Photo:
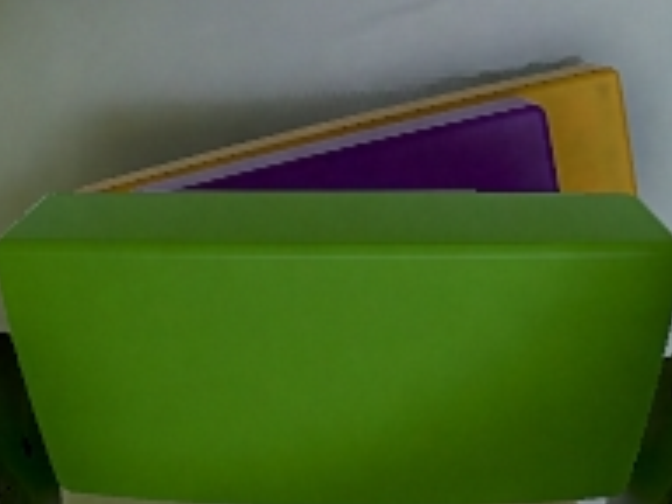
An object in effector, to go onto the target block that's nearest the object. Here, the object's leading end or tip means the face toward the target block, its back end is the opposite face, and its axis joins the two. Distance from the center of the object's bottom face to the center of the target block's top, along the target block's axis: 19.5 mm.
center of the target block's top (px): (342, 264)
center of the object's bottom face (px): (339, 323)
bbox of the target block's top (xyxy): [97, 100, 581, 403]
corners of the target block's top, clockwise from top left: (97, 208), (548, 100), (581, 314), (167, 403)
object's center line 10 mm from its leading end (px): (335, 380)
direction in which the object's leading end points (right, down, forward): [-0.01, -0.39, 0.92]
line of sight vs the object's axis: 32 degrees
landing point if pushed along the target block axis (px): (343, 261)
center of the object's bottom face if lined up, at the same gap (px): (338, 327)
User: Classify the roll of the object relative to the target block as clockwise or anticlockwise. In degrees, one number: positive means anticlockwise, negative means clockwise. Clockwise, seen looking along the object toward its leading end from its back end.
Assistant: -13
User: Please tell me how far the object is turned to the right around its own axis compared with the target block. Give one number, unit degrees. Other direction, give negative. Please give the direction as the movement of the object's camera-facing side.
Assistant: 13
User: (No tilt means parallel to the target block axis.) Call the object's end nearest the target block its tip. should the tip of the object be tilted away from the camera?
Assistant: yes
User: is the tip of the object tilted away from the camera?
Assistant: no
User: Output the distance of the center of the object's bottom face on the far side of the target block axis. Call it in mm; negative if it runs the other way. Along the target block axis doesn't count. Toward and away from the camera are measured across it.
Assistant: 0
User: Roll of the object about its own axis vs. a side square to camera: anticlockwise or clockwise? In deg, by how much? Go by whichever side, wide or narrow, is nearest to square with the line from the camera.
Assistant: anticlockwise, 4 degrees
